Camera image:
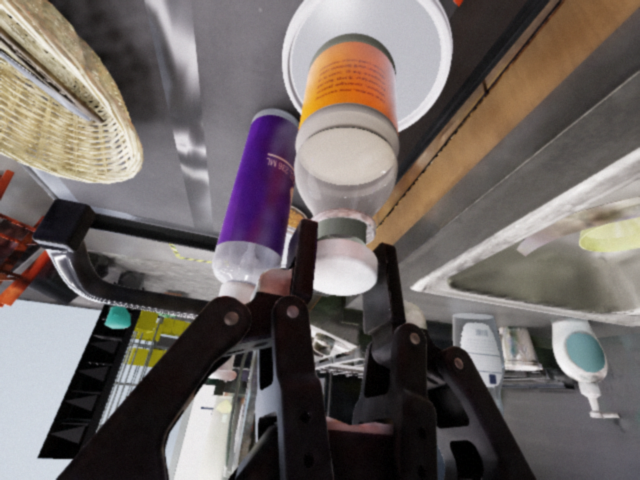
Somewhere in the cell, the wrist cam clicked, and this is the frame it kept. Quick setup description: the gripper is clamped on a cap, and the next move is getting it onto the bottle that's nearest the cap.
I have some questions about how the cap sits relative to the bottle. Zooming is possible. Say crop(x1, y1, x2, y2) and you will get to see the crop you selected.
crop(250, 150, 400, 300)
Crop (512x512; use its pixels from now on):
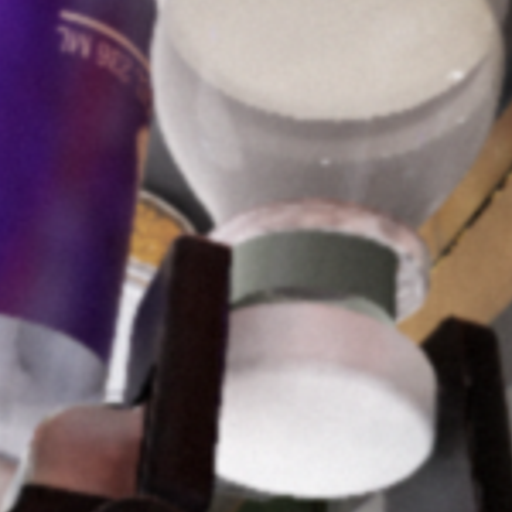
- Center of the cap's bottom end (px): (304, 379)
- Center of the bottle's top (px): (315, 288)
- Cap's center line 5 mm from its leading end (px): (301, 411)
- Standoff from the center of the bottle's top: 19 mm
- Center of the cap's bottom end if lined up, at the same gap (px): (308, 407)
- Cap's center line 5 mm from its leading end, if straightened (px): (301, 413)
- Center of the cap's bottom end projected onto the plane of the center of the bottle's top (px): (312, 255)
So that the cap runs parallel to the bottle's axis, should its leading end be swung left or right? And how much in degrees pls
1 degree left
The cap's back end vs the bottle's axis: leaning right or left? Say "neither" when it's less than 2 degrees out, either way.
neither
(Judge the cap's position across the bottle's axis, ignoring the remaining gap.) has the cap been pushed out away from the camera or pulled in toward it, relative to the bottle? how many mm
pulled in toward the camera, 10 mm
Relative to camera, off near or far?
Near
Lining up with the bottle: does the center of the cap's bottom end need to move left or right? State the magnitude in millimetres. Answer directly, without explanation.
1 mm right
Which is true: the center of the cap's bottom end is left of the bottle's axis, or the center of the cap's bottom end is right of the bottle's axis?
Left
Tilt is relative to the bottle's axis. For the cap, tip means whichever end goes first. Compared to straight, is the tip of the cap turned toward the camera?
No
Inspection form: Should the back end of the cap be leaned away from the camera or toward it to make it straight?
The back end should be leaned 8° away from the camera.
